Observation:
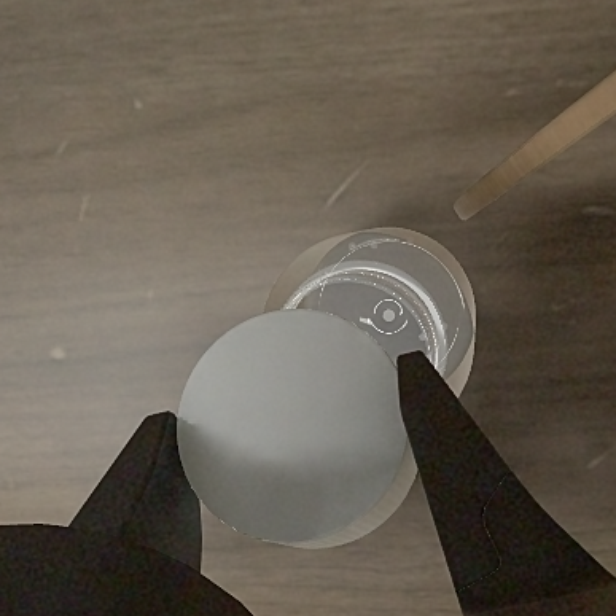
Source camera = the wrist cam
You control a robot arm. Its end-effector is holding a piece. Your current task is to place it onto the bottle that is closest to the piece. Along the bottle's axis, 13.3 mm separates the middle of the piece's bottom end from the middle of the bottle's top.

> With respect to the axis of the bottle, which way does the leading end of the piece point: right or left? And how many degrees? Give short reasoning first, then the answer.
Leading end at [315, 440]
10 mm back along its center line: [302, 431]
If it were straight, that would be at [304, 455]
The difference has a component of 3.1 px left
At about 6.17 px/mm, that's 3.1 / 6.17 = 0.5 mm
Its tail end leans asin(0.5 / 10) = 3° that way, so its leading end points right
Answer: 3° right

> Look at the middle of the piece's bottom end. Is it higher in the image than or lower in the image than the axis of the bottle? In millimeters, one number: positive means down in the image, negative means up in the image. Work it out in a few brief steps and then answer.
Leading end at [315, 440], bottle at [349, 361]
Gap along the axis ≈ 13.3 mm
Pushed straight on, it lands at [327, 423]
Its miss has a component of 62.0 px down in the image
Scale that way ≈ 5.38 px/mm
Offset = 62.0 / 5.38 = 11.5 mm
Answer: 11.5

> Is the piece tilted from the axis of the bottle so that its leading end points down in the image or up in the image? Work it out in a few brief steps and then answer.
Leading end at [315, 440]
10 mm back along its center line: [302, 431]
If it were straight, that would be at [304, 455]
The difference has a component of 23.2 px up in the image
At about 6.06 px/mm, that's 23.2 / 6.06 = 3.8 mm
Its tail end leans asin(3.8 / 10) = 22° that way, so its leading end points down in the image
Answer: Down
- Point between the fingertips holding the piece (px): [282, 408]
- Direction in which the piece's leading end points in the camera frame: [0.13, 0.16, 0.98]
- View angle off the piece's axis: 15°
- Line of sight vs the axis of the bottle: 12°
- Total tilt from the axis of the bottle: 23°
